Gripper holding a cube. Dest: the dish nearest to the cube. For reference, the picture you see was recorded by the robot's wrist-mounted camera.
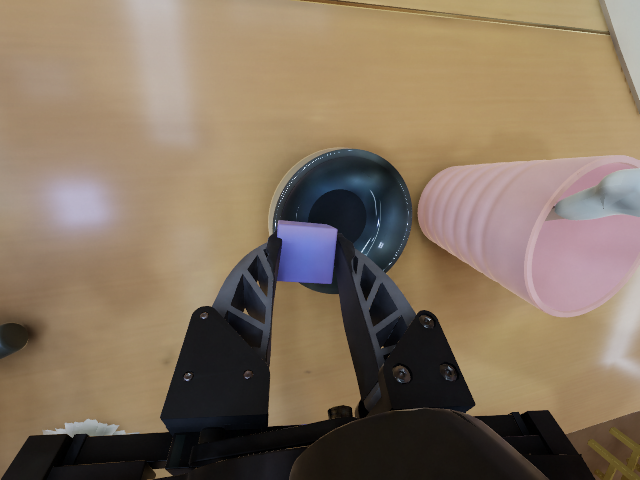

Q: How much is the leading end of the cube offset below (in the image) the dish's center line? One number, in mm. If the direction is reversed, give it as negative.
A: 8.2

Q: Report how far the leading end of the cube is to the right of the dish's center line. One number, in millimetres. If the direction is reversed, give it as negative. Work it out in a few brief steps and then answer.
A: Leading end at (301, 246), dish at (347, 226)
Gap along the axis ≈ 6.9 mm
Pushed straight in, it lands at (299, 242)
Its miss has a component of 48.5 px to the left
Scale that way ≈ 1.54 px/mm
Offset = 48.5 / 1.54 = 31.5 mm
Final answer: -31.5

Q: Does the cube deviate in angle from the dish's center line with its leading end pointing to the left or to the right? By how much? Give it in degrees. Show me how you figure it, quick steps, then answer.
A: Leading end at (301, 246)
20 mm back along its center line: (304, 252)
If it were straight, that would be at (308, 257)
The difference has a component of 3.5 px to the left
At about 1.87 px/mm, that's 3.5 / 1.87 = 1.9 mm
Its rear end leans asin(1.9 / 20) = 5° that way, so its leading end points to the right
Final answer: 5° right

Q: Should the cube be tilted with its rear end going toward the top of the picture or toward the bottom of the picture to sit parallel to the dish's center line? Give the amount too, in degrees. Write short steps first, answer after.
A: Leading end at (301, 246)
20 mm back along its center line: (304, 252)
If it were straight, that would be at (308, 257)
The difference has a component of 5.4 px toward the top of the picture
At about 1.79 px/mm, that's 5.4 / 1.79 = 3.0 mm
Its rear end leans asin(3.0 / 20) = 9° that way, so its leading end points toward the bottom of the picture
Final answer: 9° down

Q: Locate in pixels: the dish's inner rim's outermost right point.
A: (408, 223)

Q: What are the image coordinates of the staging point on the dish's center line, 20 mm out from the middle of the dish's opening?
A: (359, 235)

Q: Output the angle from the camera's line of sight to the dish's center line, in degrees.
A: 24

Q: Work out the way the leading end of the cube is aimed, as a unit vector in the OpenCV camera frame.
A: [-0.15, -0.13, 0.98]
